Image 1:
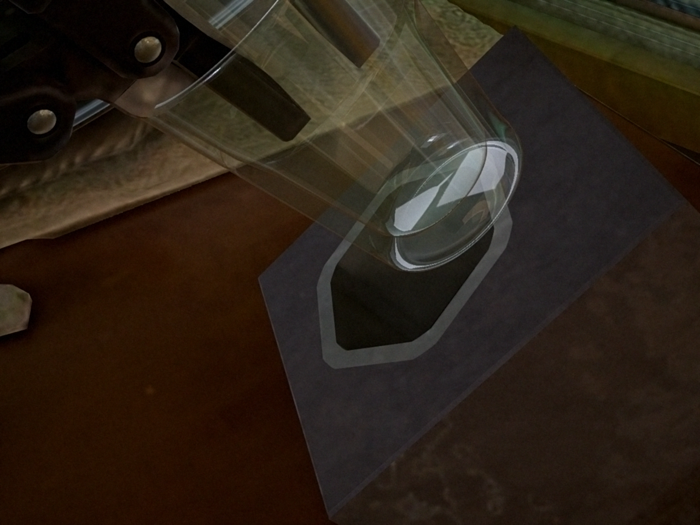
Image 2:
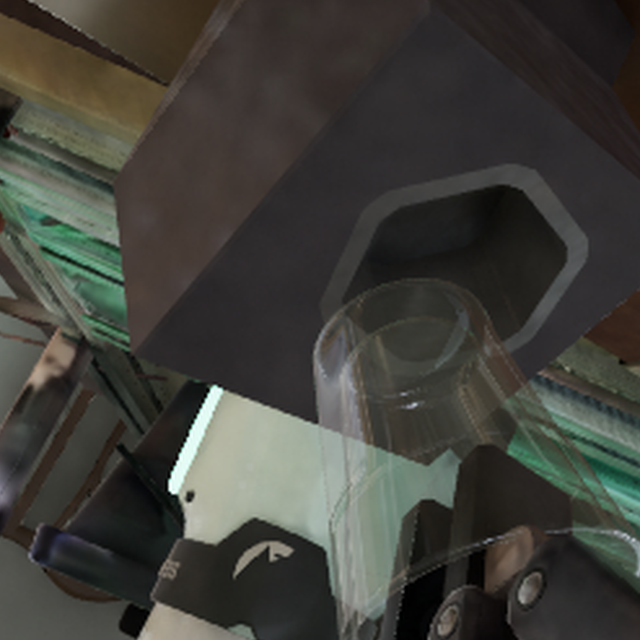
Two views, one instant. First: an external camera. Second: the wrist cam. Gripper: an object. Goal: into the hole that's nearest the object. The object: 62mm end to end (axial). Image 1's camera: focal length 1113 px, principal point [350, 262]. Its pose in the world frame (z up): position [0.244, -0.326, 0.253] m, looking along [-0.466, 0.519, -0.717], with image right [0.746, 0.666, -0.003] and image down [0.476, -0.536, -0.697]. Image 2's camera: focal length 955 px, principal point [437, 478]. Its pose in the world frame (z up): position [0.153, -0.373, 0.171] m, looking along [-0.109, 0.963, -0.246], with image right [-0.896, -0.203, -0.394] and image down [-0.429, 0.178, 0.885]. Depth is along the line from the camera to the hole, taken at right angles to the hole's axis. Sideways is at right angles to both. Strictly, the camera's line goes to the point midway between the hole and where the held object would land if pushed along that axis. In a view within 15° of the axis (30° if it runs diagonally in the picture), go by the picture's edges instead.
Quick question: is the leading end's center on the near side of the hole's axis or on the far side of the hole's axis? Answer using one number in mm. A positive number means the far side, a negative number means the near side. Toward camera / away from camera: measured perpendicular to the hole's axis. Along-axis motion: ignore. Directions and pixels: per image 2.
6.1
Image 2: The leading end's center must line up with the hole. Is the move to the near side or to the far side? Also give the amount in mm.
6.1 mm to the near side
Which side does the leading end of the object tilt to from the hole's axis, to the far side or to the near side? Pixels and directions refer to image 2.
near side
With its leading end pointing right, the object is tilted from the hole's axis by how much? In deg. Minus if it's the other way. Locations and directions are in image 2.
-1.2
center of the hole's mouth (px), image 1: [406, 257]
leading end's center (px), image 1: [455, 202]
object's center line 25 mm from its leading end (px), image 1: [371, 124]
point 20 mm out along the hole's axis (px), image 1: [340, 204]
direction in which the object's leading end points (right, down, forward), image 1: [0.68, 0.56, 0.47]
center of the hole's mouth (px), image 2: [456, 281]
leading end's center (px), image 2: [398, 339]
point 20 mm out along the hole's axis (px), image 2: [484, 353]
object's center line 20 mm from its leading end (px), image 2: [426, 416]
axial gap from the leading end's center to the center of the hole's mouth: 3.5 mm
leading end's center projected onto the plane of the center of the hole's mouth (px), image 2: [394, 326]
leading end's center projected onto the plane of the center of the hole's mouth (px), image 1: [466, 211]
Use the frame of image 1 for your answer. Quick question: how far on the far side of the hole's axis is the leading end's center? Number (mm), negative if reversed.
-5.9
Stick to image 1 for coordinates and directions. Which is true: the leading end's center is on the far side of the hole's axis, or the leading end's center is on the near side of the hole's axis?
near side
